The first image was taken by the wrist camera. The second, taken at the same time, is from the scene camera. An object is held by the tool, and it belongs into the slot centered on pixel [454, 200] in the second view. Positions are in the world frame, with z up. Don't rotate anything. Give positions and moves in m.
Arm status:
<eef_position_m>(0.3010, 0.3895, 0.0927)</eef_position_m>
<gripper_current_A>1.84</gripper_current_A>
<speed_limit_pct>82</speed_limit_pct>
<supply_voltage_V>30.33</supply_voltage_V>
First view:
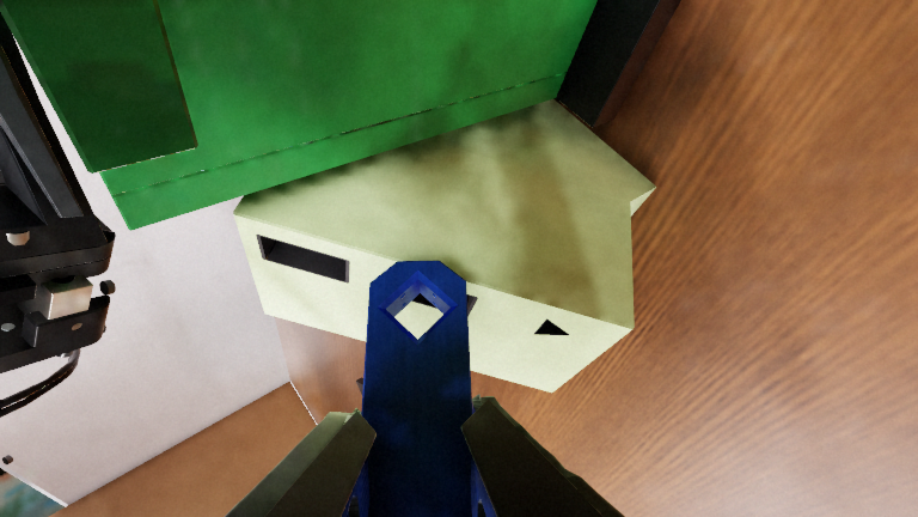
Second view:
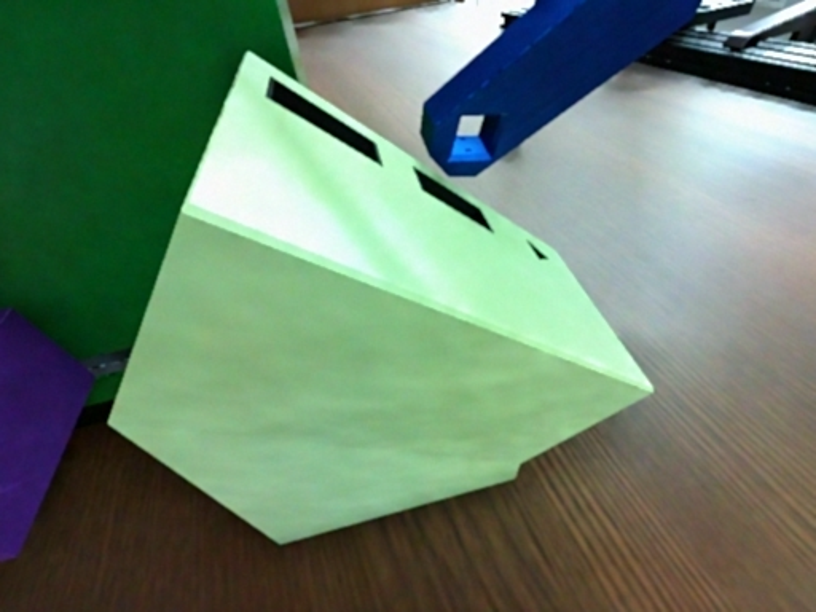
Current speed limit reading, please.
82%

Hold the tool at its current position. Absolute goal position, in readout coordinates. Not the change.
(0.3010, 0.3895, 0.0927)
